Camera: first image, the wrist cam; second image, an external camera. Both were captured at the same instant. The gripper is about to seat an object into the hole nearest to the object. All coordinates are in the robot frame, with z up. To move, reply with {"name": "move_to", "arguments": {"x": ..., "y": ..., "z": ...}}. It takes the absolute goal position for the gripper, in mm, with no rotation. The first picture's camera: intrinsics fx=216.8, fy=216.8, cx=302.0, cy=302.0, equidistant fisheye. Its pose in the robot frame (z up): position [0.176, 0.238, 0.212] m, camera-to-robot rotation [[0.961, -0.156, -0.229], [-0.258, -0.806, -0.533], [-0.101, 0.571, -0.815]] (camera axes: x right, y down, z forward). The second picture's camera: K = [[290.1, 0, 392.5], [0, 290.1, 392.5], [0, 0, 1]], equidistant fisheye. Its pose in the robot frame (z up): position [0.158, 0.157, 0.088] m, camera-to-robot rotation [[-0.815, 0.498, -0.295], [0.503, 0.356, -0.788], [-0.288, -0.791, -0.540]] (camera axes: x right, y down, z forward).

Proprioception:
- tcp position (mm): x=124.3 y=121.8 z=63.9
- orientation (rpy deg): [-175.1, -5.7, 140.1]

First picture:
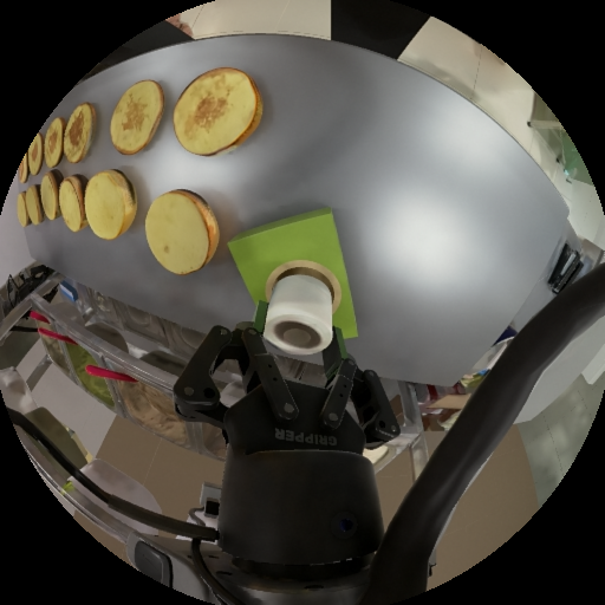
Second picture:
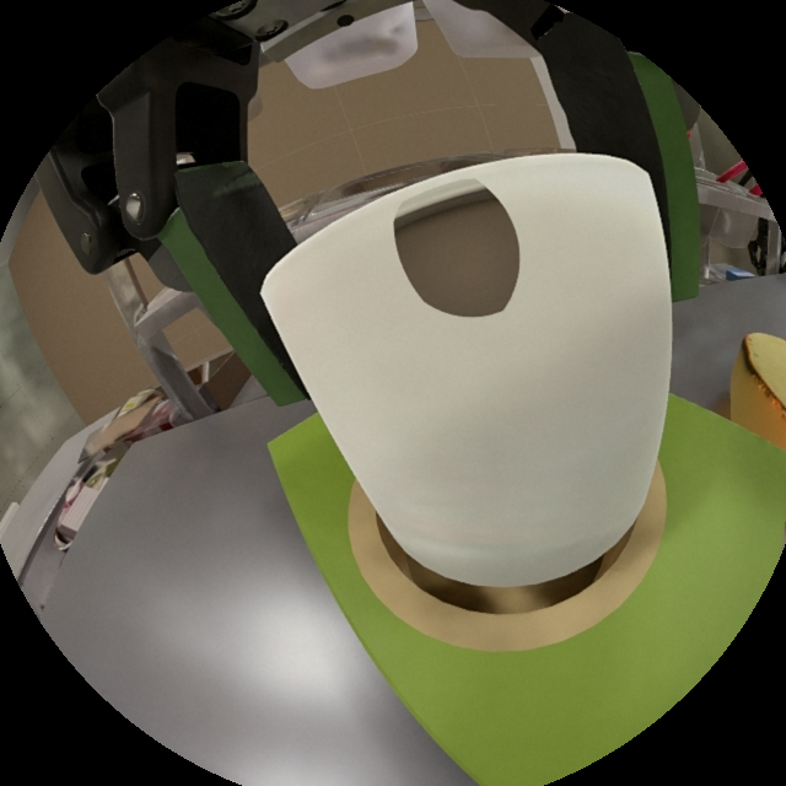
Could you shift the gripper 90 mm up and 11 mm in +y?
{"name": "move_to", "arguments": {"x": 124.3, "y": 132.8, "z": 153.9}}
